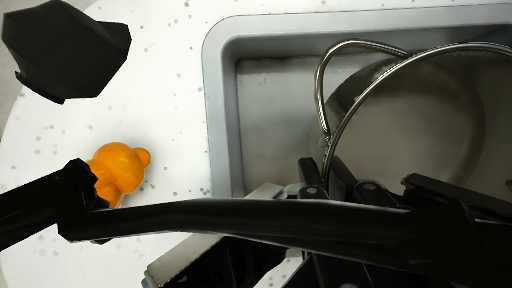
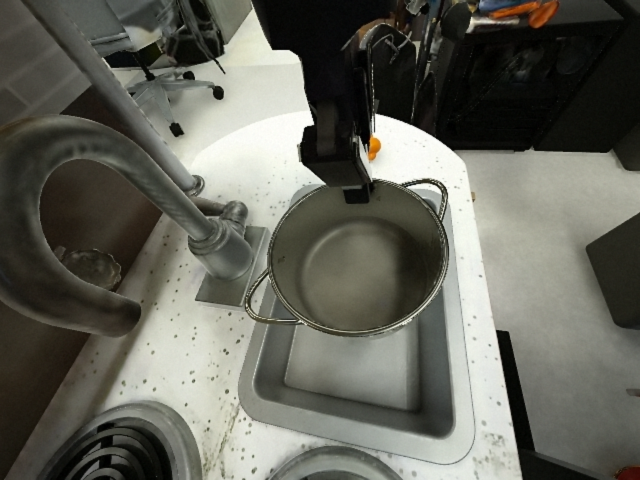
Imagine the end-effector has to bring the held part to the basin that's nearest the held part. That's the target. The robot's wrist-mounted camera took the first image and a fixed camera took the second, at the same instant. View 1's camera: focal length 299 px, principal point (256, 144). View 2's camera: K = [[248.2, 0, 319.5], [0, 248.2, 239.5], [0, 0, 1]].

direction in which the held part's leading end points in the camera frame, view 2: [0.23, 0.52, 0.82]
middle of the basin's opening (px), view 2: (358, 281)
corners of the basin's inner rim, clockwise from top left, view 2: (303, 191), (436, 197), (456, 443), (248, 397)
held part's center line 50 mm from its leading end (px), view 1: (432, 167)
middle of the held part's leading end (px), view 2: (359, 275)
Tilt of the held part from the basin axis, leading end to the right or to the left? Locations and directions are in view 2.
right
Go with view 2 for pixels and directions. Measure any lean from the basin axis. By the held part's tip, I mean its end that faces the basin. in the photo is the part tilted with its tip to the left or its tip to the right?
right
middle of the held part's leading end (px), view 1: (387, 141)
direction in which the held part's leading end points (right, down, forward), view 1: [-0.07, -0.29, 0.95]
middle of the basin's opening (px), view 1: (375, 139)
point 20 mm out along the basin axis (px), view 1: (388, 143)
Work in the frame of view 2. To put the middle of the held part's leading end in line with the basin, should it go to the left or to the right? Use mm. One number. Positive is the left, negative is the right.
0.9
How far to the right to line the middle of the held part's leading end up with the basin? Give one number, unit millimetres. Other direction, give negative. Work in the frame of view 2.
-0.9
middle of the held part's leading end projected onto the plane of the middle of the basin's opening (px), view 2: (359, 282)
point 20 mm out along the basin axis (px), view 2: (358, 273)
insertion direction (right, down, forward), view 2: [0.12, 0.51, 0.85]
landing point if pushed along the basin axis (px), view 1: (377, 137)
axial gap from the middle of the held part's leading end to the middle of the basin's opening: 16.5 mm
